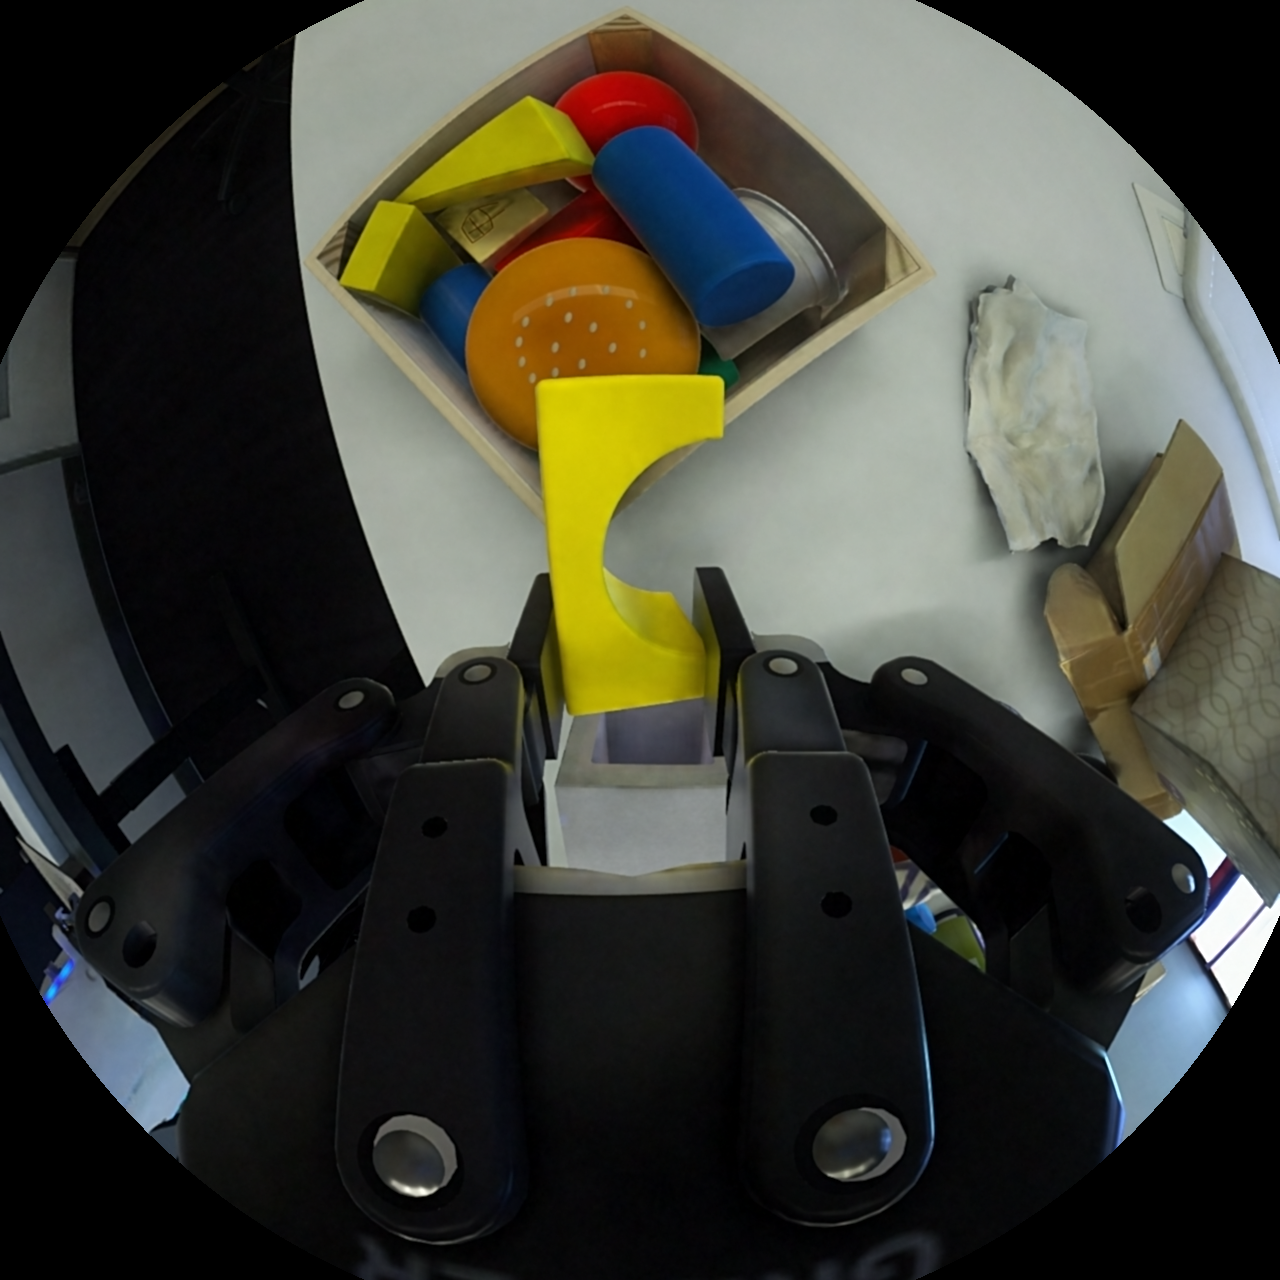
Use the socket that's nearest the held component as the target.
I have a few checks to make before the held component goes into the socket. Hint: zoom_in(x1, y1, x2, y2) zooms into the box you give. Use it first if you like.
zoom_in(230, 330, 1010, 1110)
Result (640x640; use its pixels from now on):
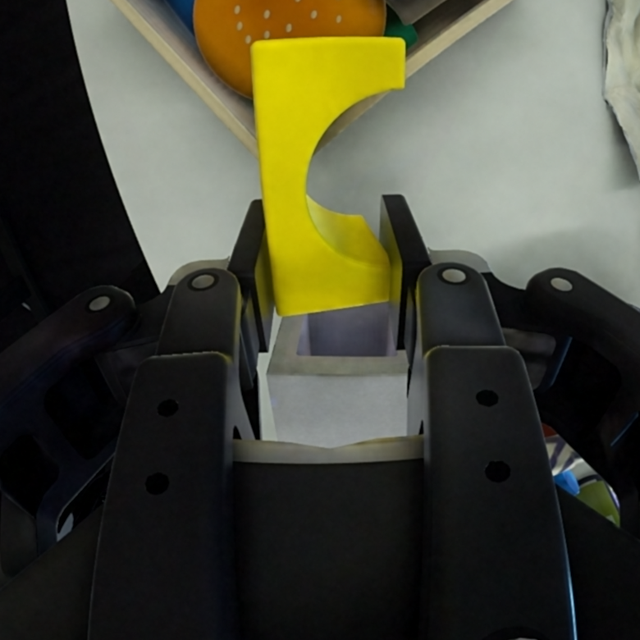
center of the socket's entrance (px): [347, 326]
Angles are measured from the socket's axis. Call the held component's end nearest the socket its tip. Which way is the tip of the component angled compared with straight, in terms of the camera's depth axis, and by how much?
Away from the camera, 6°
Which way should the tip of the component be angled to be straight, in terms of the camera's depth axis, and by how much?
Toward the camera, 6°
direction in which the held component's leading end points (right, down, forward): [0.02, 0.86, 0.51]
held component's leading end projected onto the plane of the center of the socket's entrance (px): [327, 357]
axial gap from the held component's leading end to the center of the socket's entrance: 28 mm
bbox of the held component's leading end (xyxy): [267, 244, 393, 319]
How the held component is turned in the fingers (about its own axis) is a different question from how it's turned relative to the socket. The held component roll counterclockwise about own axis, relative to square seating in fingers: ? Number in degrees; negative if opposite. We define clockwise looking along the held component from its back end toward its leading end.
11
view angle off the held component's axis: 56°
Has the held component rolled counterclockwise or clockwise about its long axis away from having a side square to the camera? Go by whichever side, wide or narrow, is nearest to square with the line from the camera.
counterclockwise
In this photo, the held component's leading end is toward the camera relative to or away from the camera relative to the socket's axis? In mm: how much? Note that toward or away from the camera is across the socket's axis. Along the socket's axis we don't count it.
17 mm toward
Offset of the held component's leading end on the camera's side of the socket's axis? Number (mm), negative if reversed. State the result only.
17
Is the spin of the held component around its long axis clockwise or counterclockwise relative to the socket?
counterclockwise
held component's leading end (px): [324, 276]
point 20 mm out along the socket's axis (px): [347, 273]
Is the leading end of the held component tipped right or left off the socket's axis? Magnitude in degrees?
0°
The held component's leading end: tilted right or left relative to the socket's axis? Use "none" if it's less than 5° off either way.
none
